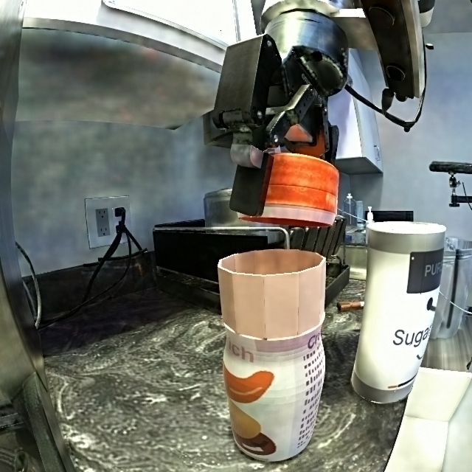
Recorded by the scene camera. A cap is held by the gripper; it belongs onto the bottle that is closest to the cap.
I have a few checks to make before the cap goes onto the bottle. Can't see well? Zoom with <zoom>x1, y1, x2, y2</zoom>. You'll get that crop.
<zoom>150, 100, 350, 300</zoom>
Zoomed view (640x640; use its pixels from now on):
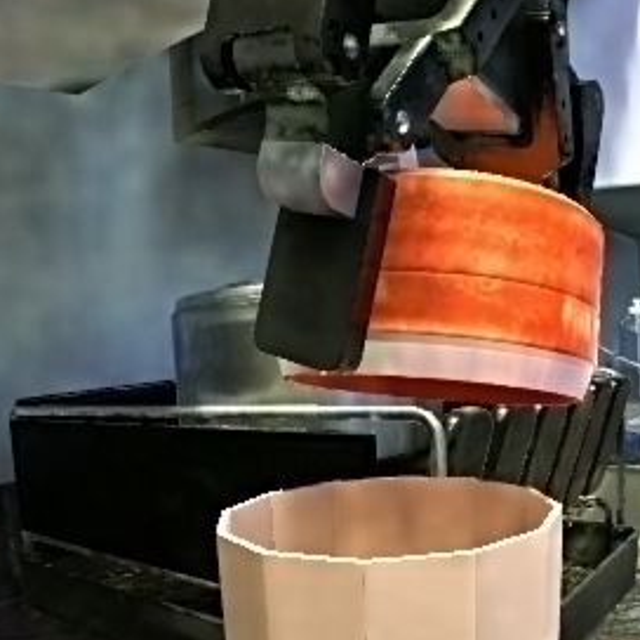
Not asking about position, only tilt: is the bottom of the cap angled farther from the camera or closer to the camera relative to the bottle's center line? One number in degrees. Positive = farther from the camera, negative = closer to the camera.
-8.4
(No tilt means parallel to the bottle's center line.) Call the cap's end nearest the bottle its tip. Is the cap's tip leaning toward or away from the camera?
It's leaning toward the camera.
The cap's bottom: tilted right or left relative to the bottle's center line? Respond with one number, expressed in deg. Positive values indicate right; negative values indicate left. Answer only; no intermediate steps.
-7.3
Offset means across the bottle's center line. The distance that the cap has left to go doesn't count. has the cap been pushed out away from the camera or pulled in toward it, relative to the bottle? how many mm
pushed out away from the camera, 28.1 mm
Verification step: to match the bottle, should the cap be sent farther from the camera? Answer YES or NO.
NO
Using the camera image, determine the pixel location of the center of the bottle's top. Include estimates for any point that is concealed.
(389, 510)
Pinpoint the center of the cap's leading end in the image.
(432, 390)
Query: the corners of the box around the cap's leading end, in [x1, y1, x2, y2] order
[280, 372, 582, 405]
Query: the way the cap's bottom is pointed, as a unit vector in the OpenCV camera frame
[-0.08, 1.00, 0.01]
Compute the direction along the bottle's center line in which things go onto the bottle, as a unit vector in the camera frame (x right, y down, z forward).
[0.07, 0.99, 0.13]
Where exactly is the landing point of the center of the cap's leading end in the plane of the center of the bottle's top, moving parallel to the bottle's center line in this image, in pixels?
(435, 478)
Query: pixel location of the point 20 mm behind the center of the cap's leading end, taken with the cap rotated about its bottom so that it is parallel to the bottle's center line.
(427, 299)
